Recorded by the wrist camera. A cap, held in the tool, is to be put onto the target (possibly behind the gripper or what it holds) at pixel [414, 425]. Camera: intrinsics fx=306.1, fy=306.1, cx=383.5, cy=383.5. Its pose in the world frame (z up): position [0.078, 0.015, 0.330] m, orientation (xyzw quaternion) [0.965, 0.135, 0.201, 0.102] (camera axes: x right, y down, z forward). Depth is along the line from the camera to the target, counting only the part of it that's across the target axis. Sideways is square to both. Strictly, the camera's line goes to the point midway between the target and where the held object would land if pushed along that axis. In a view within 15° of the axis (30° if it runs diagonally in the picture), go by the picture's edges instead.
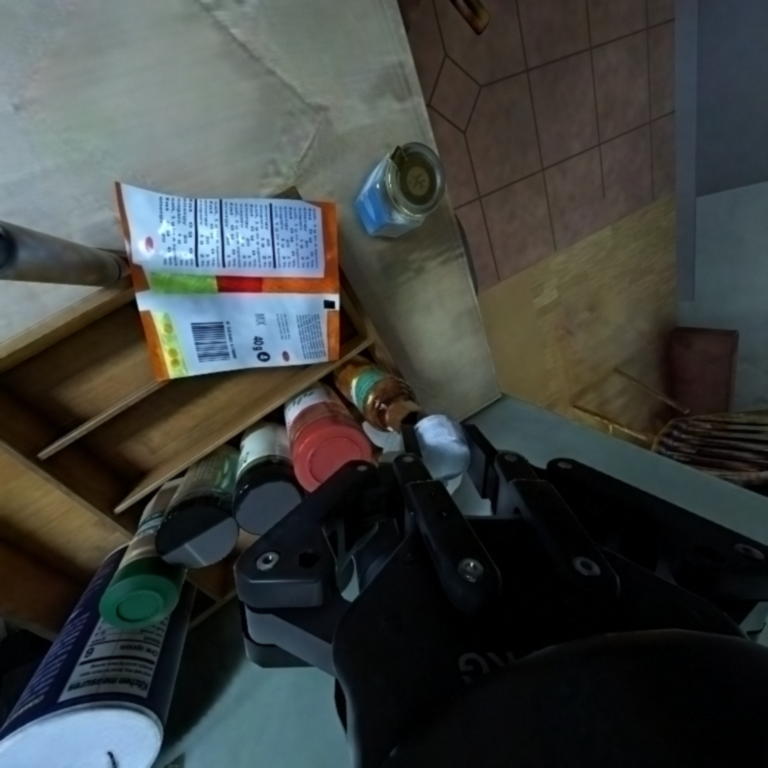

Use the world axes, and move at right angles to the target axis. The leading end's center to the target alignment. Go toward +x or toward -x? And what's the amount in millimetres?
3.3 mm +x
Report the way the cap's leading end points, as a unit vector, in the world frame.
[0.27, 0.24, -0.93]
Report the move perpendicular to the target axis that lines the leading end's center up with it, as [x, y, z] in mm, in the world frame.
[3.3, -4.3, 0.0]
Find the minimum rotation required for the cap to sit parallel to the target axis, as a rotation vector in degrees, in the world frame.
[-14, 16, 0]
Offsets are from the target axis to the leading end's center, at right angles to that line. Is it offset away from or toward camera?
Toward
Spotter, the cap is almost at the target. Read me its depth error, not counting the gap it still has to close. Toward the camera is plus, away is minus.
+4.8 mm
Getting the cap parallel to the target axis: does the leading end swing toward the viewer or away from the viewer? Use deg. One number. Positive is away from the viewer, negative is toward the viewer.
-9
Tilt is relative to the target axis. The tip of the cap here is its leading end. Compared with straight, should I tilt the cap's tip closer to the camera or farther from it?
Closer to the camera.
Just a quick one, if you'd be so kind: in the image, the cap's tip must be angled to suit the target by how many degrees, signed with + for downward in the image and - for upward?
+19°
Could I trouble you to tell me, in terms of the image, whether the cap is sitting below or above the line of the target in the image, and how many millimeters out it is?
Above, 2.6 mm
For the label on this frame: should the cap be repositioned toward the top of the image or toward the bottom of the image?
Bottom
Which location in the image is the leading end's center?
[436, 437]
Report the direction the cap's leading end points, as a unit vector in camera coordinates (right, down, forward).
[-0.02, -0.40, 0.92]
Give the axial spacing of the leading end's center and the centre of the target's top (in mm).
30.0
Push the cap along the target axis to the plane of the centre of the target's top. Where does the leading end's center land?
[412, 418]
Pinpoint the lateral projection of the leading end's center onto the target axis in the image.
[438, 445]
